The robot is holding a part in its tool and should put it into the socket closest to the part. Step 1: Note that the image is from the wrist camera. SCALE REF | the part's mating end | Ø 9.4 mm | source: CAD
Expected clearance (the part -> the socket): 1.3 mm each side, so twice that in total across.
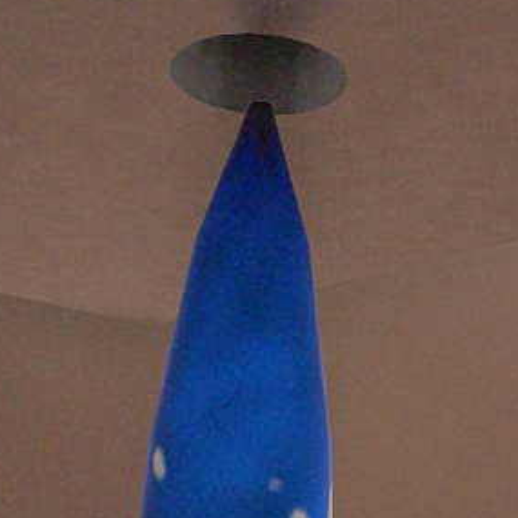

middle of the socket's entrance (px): (258, 77)
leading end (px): (260, 105)
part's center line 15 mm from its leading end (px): (247, 322)
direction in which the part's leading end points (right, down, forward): [0.04, -0.91, 0.41]
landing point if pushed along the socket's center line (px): (262, 78)

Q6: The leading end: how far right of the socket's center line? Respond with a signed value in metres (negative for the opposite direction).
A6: +0.0002

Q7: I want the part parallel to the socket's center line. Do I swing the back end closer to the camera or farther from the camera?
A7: farther
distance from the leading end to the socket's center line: 0.0002 m
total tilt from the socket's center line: 5°
